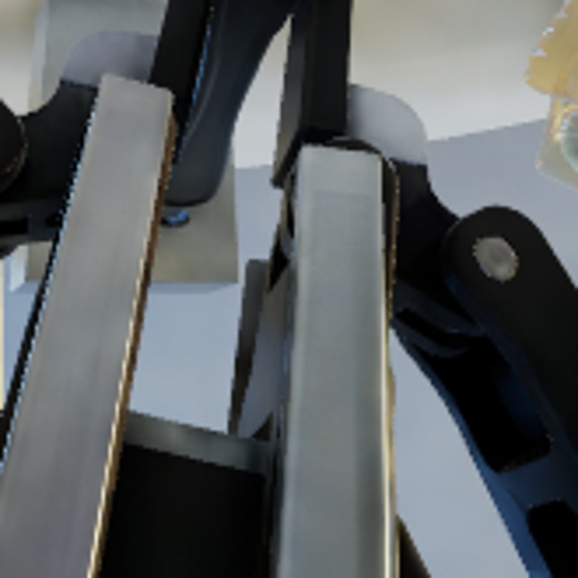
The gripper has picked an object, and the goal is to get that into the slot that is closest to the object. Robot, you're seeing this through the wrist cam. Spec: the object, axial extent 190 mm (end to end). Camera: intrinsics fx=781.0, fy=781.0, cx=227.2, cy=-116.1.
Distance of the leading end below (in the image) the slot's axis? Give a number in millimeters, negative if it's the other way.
-1.9
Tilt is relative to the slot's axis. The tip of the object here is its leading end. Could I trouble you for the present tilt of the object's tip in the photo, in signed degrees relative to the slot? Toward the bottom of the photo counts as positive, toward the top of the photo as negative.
+4.5°
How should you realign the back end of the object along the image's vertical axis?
Tilt it down
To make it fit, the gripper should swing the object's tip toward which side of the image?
Left
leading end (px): [181, 203]
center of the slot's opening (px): [156, 216]
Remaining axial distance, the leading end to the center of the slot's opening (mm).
Hard to tell at this size: about 0 to 27 mm. A closer look would help.
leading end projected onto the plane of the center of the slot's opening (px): [169, 210]
